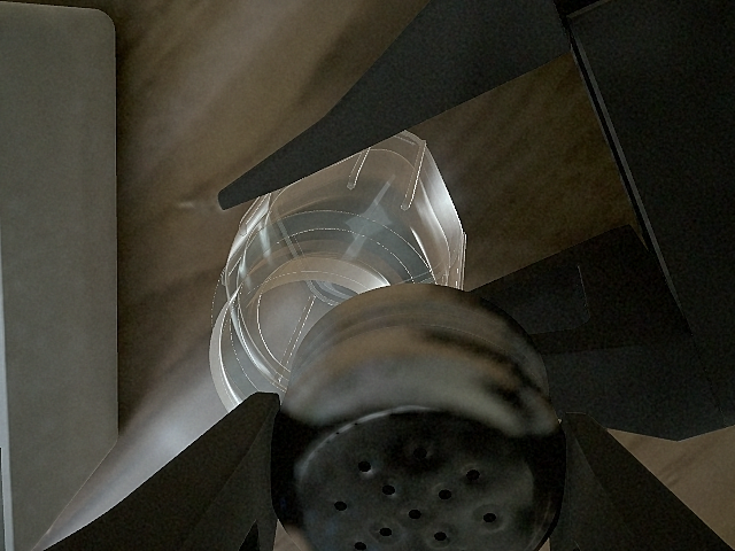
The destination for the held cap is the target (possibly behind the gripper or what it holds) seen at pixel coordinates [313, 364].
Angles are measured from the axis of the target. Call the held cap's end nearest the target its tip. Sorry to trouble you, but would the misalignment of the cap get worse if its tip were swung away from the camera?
No
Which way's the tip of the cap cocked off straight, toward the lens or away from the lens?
Toward
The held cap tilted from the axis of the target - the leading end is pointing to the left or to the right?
left
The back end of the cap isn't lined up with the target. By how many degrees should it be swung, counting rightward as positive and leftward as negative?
-3°
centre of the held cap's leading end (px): (417, 396)
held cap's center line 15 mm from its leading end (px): (415, 473)
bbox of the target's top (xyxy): [209, 263, 418, 458]
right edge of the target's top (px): (418, 386)
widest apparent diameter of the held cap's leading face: 258 px
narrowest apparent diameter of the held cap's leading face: 212 px
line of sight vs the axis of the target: 24 deg
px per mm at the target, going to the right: 7.1
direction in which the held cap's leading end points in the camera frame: [0.07, -0.46, 0.89]
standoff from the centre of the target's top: 0.0097 m
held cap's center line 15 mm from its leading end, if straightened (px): (414, 451)
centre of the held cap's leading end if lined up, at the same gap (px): (303, 392)
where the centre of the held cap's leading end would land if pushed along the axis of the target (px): (418, 367)
